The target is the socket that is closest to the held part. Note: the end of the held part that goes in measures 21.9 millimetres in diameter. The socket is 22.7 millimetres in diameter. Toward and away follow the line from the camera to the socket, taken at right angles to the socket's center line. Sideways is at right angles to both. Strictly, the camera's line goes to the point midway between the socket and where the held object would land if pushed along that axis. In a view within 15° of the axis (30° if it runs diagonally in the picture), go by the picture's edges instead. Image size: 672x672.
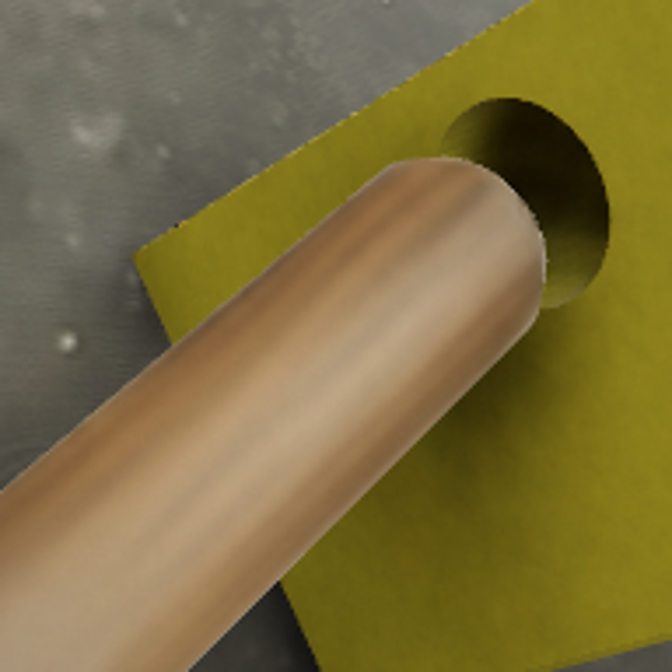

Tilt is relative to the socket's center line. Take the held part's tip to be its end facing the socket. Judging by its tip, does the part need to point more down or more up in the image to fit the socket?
down
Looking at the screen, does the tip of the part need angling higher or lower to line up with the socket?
Lower
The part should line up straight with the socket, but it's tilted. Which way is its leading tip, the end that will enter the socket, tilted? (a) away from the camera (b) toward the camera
b
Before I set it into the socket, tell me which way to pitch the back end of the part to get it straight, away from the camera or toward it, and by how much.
Toward the camera by 8°
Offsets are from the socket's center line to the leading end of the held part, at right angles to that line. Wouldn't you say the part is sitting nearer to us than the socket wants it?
No
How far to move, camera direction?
3.3 mm toward the camera.
